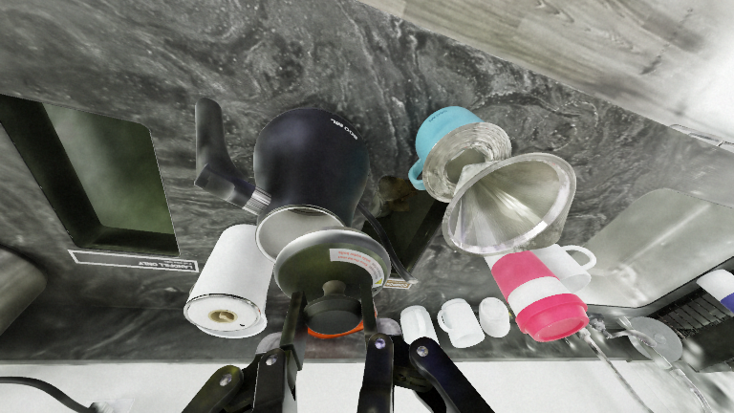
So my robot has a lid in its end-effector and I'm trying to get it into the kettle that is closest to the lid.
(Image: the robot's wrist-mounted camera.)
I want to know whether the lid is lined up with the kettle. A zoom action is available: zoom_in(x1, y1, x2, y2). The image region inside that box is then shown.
zoom_in(170, 80, 440, 350)
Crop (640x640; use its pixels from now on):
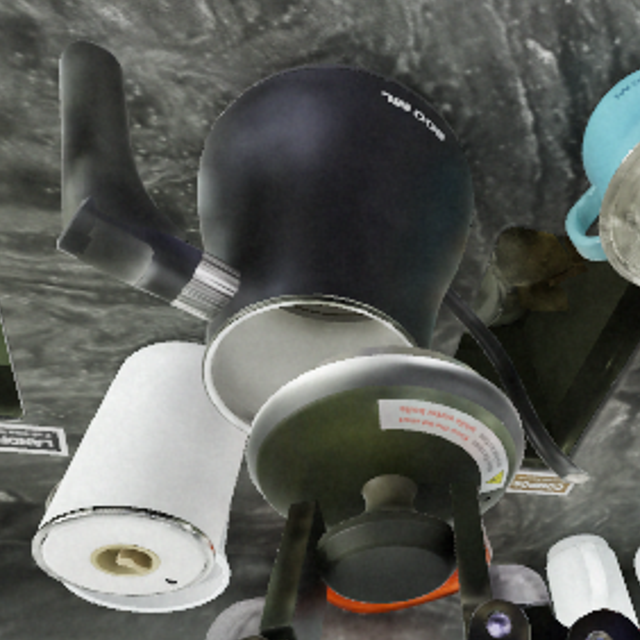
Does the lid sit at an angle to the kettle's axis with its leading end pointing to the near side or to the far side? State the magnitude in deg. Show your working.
Leading end at (390, 425)
30 mm back along its center line: (389, 511)
If it were straight, that would be at (390, 511)
The difference has a component of 0.3 px to the far side
At about 2.09 px/mm, that's 0.3 / 2.09 = 0.1 mm
Its back end leans asin(0.1 / 30) = 0° that way
Final answer: 0°
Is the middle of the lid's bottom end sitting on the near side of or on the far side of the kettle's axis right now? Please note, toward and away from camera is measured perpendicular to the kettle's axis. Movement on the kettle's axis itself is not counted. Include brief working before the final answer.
Leading end at (390, 425), kettle at (317, 383)
Gap along the axis ≈ 34.0 mm
Pushed straight in, it lands at (389, 351)
Its miss has a component of 35.7 px to the near side
Scale that way ≈ 1.95 px/mm
Offset = 35.7 / 1.95 = 18.3 mm
Final answer: near side
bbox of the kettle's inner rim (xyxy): [209, 304, 418, 447]
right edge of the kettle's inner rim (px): (419, 387)
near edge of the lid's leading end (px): (401, 344)
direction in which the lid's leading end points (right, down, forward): [-0.10, -0.62, 0.78]
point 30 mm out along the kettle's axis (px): (308, 449)
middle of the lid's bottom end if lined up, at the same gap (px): (307, 460)
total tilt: 0°
